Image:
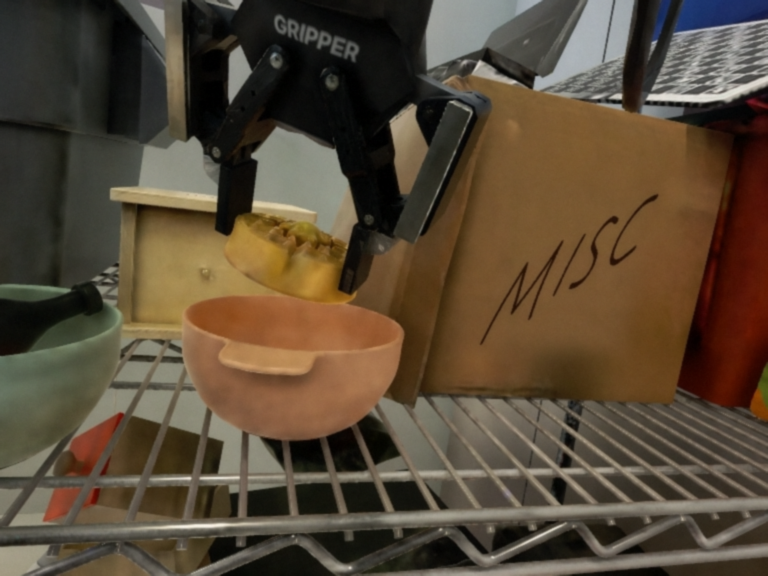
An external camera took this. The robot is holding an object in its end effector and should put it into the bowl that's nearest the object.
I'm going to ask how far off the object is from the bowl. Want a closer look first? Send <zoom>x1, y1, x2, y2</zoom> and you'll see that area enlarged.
<zoom>70, 150, 440, 520</zoom>
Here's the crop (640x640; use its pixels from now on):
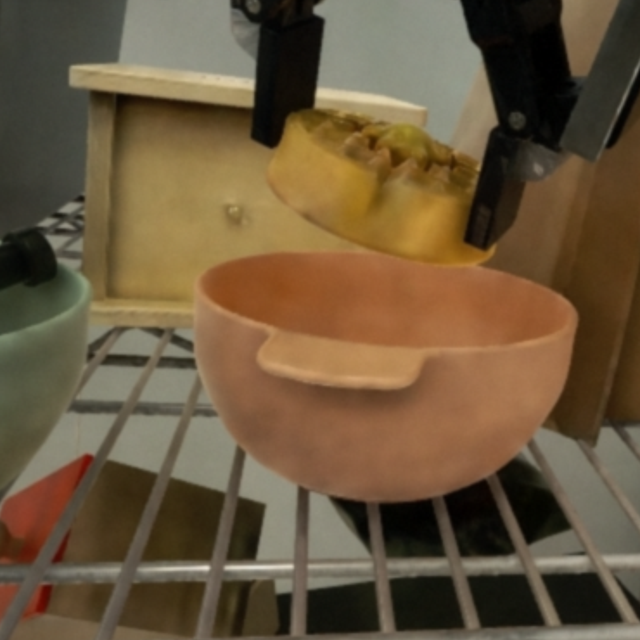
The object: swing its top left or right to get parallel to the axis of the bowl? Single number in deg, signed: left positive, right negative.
13.4
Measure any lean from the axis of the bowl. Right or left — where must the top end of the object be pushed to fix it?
It must be pushed to the left.
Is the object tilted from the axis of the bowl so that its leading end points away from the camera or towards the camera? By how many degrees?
Away, 8.6 deg
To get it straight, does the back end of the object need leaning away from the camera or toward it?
Away from the camera
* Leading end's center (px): (381, 216)
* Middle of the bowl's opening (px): (394, 290)
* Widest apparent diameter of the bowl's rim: 369 px
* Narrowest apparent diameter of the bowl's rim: 90 px
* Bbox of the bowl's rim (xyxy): [202, 251, 570, 347]
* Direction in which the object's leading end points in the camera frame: [-0.37, 0.89, 0.26]
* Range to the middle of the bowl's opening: 28.0 cm
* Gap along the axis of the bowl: 23.6 mm
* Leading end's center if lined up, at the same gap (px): (401, 218)
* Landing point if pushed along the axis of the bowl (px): (374, 288)
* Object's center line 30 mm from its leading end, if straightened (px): (391, 120)
